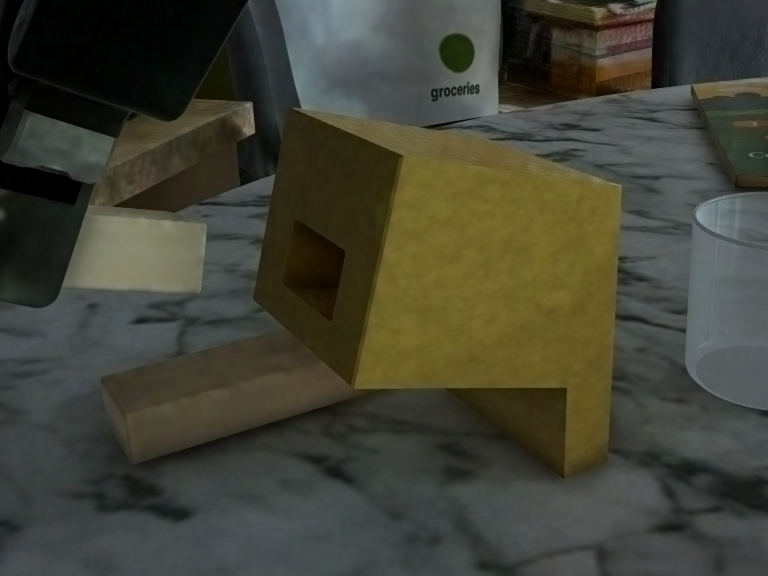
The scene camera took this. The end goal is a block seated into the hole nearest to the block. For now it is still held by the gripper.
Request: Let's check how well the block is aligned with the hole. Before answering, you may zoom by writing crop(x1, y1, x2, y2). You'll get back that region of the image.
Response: crop(0, 0, 450, 450)
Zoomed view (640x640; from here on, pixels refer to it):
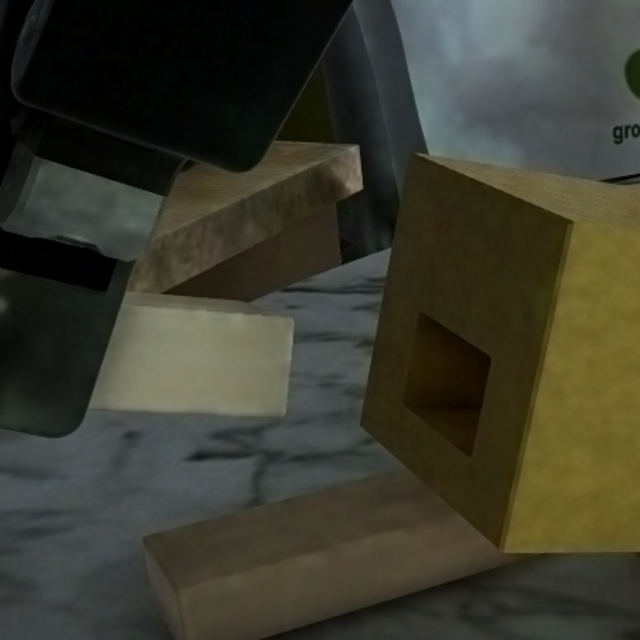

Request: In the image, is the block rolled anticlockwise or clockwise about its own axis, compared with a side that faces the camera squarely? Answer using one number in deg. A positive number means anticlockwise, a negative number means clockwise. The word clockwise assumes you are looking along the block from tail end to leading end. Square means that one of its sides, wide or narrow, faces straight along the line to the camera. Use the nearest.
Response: -6.5

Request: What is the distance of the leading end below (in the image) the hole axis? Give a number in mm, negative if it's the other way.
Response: -1.9

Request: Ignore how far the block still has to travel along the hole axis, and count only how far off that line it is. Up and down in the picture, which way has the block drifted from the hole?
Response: Up

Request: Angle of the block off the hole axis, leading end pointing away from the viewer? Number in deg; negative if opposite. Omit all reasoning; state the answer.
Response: -0.5

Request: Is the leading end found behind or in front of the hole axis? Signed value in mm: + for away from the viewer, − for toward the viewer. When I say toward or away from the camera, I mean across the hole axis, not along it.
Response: +10.3

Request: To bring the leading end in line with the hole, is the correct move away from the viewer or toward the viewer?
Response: Toward

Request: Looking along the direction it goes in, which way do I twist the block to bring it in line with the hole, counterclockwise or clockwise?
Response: Twist it 9.1° clockwise.

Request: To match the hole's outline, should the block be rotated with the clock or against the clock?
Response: with
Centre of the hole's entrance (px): (444, 381)
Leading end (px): (263, 357)
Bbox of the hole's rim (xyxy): [402, 310, 492, 459]
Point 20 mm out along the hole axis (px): (322, 374)
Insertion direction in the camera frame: [0.85, 0.05, 0.52]
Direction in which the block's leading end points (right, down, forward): [0.86, 0.04, 0.51]
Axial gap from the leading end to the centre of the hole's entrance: 25.5 mm
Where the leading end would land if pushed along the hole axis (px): (416, 367)
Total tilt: 0.7 degrees
